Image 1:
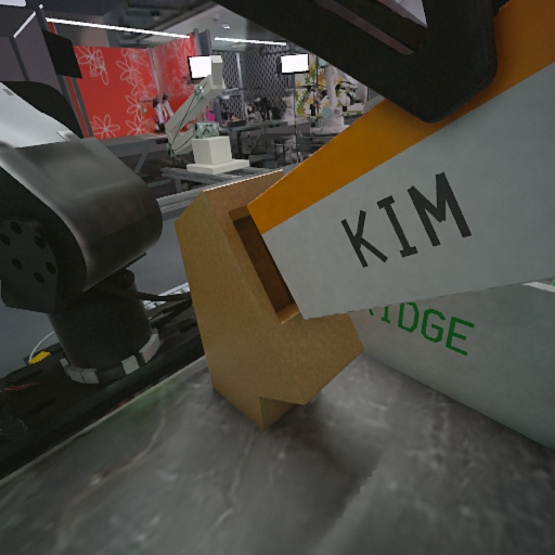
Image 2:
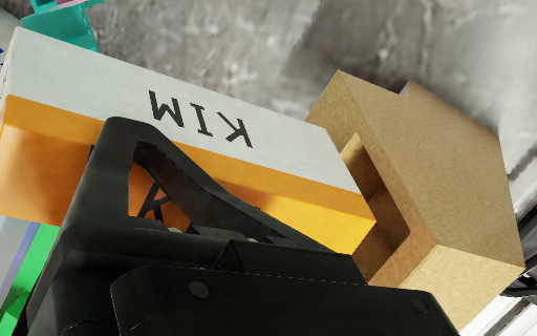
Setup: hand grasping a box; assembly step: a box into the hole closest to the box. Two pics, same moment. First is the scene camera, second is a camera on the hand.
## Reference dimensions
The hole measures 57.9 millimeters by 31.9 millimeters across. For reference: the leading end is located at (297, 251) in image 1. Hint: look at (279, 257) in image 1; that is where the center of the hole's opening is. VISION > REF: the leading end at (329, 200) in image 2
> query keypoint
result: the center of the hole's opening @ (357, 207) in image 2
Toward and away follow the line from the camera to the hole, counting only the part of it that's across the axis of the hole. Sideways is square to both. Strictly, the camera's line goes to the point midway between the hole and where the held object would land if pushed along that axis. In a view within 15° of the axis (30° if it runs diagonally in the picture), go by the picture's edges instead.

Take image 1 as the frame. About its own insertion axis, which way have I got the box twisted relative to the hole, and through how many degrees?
Counterclockwise, through 2 degrees.
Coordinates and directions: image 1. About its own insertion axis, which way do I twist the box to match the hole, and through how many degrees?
Clockwise, through 2 degrees.
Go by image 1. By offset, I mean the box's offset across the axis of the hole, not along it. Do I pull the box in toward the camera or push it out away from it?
Pull it in toward the camera, 1.5 mm.
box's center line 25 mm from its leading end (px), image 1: (335, 234)
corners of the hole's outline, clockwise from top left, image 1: (227, 211), (277, 195), (324, 296), (281, 324)
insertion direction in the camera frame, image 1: [-0.56, 0.20, 0.81]
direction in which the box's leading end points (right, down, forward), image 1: [-0.57, 0.21, 0.80]
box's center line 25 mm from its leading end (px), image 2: (273, 185)
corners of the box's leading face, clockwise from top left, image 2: (326, 128), (378, 221), (332, 282), (290, 184)
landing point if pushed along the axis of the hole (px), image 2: (354, 207)
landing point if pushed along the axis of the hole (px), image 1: (282, 258)
